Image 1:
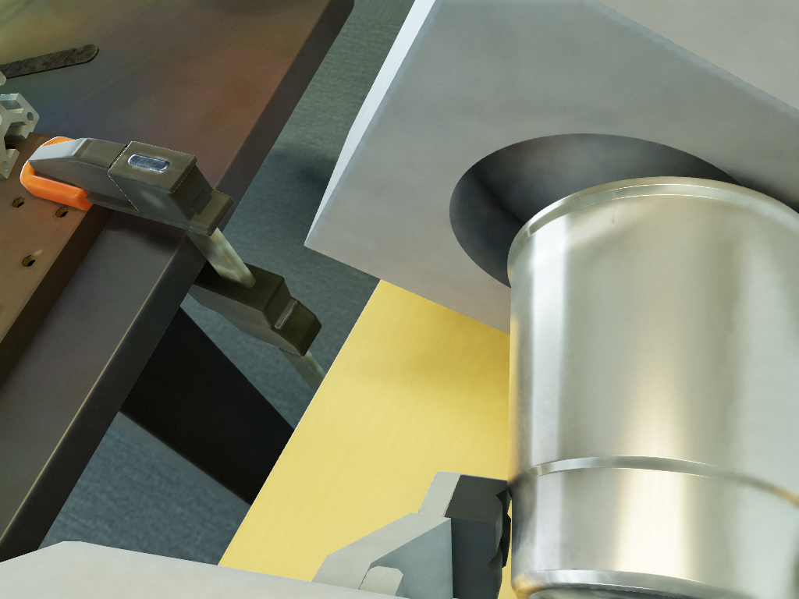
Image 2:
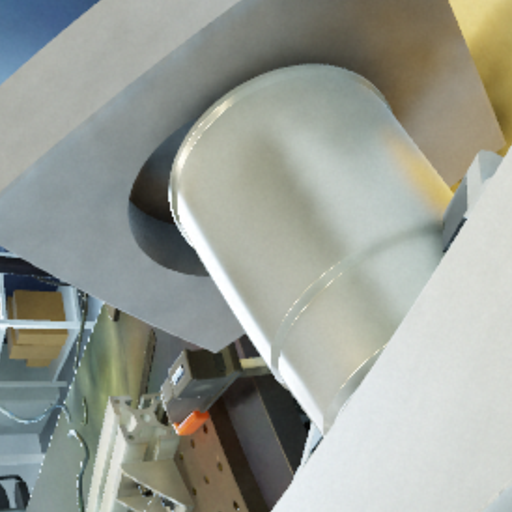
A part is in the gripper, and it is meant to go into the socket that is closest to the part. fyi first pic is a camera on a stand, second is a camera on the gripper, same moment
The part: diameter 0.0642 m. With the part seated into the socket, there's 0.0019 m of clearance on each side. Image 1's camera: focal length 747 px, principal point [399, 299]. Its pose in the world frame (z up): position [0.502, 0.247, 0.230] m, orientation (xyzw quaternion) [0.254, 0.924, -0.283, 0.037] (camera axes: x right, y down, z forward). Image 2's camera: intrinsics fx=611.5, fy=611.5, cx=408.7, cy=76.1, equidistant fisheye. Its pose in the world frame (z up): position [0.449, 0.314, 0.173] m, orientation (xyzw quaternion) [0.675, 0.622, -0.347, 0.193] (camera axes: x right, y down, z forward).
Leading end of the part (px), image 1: [656, 272]
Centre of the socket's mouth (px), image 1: [599, 240]
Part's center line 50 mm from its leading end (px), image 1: [652, 497]
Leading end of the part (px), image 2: [287, 172]
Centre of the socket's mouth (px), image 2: [250, 196]
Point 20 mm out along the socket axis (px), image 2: [277, 250]
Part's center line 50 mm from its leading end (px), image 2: [383, 310]
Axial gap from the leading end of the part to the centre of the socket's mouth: 3.9 mm
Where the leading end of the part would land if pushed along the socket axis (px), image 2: [282, 162]
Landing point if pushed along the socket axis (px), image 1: [658, 257]
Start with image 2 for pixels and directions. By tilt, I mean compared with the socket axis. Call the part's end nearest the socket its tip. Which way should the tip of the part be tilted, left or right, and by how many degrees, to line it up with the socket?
Right, 3 degrees
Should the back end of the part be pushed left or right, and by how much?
Left, 3°
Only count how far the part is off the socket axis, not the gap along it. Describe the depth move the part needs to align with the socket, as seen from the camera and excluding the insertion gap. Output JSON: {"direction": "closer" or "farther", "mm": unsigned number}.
{"direction": "farther", "mm": 6.3}
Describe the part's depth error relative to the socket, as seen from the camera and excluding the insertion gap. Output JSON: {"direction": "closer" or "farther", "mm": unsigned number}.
{"direction": "closer", "mm": 6.3}
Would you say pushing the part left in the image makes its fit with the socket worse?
No
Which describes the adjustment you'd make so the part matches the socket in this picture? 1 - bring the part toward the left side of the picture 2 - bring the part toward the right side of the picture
1
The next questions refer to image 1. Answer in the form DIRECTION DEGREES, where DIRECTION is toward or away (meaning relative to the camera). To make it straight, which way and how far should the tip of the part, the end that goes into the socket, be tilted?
toward 2
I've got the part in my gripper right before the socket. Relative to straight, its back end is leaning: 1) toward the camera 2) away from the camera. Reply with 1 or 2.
1
